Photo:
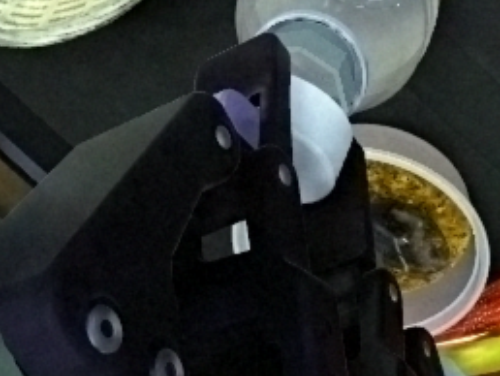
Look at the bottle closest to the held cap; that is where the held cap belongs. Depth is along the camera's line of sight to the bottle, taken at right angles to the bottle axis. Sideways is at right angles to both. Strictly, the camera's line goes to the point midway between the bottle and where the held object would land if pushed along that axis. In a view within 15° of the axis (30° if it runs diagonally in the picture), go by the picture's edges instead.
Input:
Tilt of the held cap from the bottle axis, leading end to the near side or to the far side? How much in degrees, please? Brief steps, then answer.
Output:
Leading end at (284, 117)
10 mm back along its center line: (268, 150)
If it were straight, that would be at (273, 139)
The difference has a component of 13.2 px to the far side
At about 3.53 px/mm, that's 13.2 / 3.53 = 3.7 mm
Its rear end leans asin(3.7 / 10) = 22° that way, so its leading end points to the near side
So: near side, 22 deg
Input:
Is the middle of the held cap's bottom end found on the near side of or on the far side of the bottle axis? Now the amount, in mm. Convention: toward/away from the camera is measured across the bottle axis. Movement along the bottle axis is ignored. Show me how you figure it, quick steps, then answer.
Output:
Leading end at (284, 117), bottle at (291, 98)
Gap along the axis ≈ 9.1 mm
Pushed straight on, it lands at (293, 99)
Its miss has a component of 0.3 px to the far side
Scale that way ≈ 3.41 px/mm
Offset = 0.3 / 3.41 = 0.1 mm
So: far side, 0.1 mm
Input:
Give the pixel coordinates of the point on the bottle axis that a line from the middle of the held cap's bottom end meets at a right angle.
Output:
(282, 116)
